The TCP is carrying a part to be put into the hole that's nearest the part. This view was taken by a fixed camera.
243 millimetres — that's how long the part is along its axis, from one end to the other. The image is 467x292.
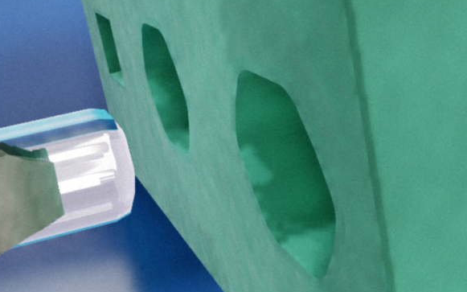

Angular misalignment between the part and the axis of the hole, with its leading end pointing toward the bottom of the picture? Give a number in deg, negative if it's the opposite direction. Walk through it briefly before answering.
Leading end at (126, 158)
10 mm back along its center line: (78, 169)
If it were straight, that would be at (79, 173)
The difference has a component of 3.3 px toward the top of the picture
At about 5.02 px/mm, that's 3.3 / 5.02 = 0.7 mm
Its back end leans asin(0.7 / 10) = 4° that way, so its leading end points toward the bottom of the picture
Answer: 4

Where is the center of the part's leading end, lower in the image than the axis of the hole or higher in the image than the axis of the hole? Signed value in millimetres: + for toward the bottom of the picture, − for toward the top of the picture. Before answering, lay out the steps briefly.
Leading end at (126, 158), hole at (164, 88)
Gap along the axis ≈ 12.2 mm
Pushed straight in, it lands at (181, 141)
Its miss has a component of 56.0 px toward the bottom of the picture
Scale that way ≈ 4.82 px/mm
Offset = 56.0 / 4.82 = 11.6 mm
Answer: 11.6

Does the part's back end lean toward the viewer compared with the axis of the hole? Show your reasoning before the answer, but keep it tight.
If it were straight, the part would be seen about 81° from end-on
It's seen about 79° from end-on
Its back end leans 81 - 79 = 2° toward the viewer, so its leading end points away from the viewer
Answer: Yes
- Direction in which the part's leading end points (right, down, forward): [0.96, -0.20, 0.21]
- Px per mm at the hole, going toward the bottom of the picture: 4.8
